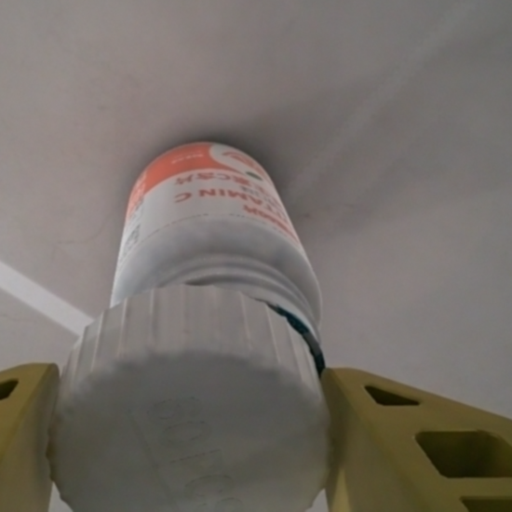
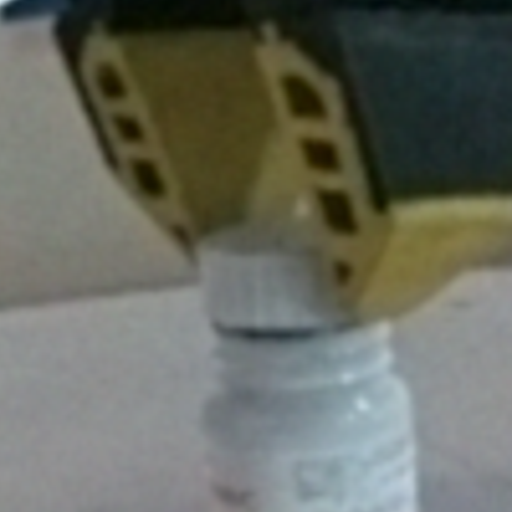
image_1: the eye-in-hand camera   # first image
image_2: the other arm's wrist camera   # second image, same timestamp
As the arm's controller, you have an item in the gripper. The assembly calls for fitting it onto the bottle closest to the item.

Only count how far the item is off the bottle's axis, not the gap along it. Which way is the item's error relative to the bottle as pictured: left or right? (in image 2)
Right
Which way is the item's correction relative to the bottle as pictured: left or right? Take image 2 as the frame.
Left
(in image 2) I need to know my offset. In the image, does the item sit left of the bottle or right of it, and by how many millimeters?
Right of it, 2.3 mm
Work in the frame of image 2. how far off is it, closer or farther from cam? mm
closer, 6.1 mm
